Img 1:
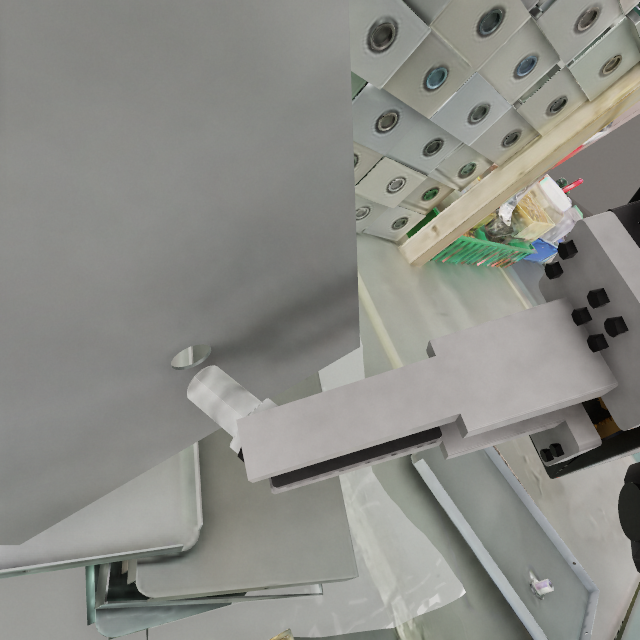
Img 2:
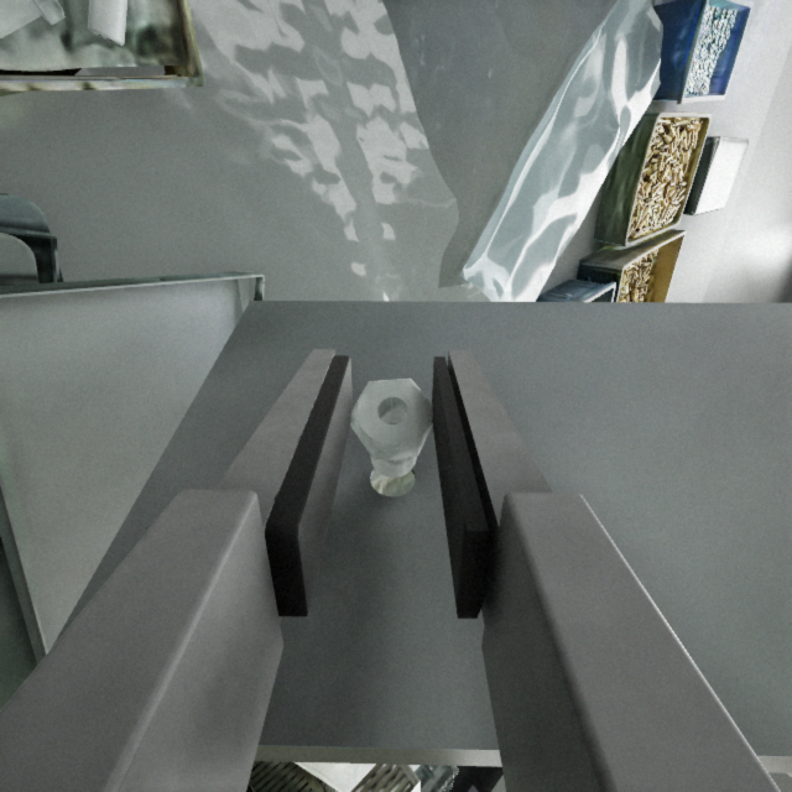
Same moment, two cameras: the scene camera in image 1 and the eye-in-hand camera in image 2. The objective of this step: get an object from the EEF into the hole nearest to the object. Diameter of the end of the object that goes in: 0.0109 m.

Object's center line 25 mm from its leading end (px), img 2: [392, 410]
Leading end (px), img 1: [201, 381]
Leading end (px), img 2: [393, 456]
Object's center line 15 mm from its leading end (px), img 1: [242, 415]
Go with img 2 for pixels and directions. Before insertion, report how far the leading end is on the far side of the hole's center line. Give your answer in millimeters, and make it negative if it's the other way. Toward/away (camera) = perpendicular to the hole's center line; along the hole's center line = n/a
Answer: 0.3
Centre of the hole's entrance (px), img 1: [191, 357]
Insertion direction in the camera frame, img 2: [0.01, 0.76, 0.65]
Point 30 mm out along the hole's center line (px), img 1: [238, 454]
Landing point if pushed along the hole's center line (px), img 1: [189, 357]
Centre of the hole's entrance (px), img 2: [392, 478]
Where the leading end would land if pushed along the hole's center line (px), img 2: [394, 477]
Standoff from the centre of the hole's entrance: 8.0 mm
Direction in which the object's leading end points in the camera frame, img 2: [0.00, 0.47, 0.88]
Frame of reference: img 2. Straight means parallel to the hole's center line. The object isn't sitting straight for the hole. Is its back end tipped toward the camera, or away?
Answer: Toward
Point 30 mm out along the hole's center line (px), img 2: [391, 386]
